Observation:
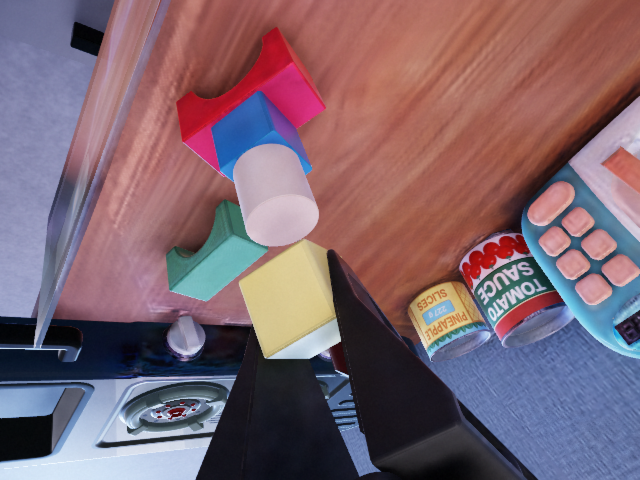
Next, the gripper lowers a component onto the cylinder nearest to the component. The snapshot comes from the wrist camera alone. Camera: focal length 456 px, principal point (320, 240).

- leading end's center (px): (292, 267)
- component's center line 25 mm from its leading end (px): (319, 330)
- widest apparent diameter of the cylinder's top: 75 px
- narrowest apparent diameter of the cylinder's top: 48 px
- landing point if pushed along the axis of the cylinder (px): (280, 226)

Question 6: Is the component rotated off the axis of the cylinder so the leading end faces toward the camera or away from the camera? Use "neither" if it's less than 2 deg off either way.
toward

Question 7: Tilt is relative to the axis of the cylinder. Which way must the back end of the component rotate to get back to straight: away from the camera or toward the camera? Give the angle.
Toward the camera, 11°

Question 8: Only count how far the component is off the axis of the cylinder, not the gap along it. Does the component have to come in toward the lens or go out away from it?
in

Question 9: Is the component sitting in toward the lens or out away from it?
out

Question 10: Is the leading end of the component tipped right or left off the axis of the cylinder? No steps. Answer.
left

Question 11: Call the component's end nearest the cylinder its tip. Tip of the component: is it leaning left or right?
Left.
